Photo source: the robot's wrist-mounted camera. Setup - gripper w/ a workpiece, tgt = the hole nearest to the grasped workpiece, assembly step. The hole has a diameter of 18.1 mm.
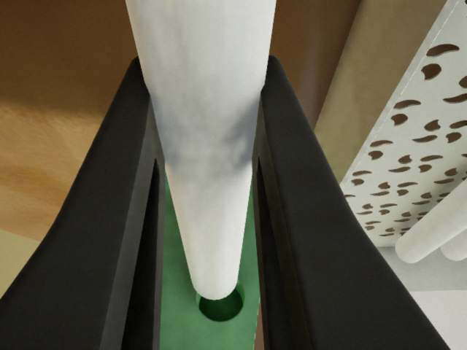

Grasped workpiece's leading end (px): [214, 276]
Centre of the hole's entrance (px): [220, 296]
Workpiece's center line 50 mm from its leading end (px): [212, 236]
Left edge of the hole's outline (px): [195, 296]
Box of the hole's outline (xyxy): [195, 272, 244, 321]
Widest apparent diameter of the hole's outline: 50 px
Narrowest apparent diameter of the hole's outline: 49 px
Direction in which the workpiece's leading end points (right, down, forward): [-0.02, 0.41, 0.91]
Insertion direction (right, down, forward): [-0.01, 0.39, 0.92]
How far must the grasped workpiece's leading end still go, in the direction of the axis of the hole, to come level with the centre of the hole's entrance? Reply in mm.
Unclear when looking along the axis: about 1 to 21 mm. A look from the side would help.
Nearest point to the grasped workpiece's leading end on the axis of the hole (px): [220, 294]
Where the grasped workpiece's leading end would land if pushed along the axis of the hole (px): [214, 278]
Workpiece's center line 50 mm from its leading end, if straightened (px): [210, 239]
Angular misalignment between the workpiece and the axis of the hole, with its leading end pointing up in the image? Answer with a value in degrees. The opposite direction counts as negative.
-1
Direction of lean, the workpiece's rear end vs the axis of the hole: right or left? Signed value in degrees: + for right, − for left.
1
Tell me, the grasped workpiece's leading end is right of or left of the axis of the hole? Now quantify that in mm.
Left, 2.2 mm
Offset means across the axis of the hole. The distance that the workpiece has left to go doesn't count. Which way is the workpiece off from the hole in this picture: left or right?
left
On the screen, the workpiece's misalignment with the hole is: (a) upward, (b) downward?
(a) upward
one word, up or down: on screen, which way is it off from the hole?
up
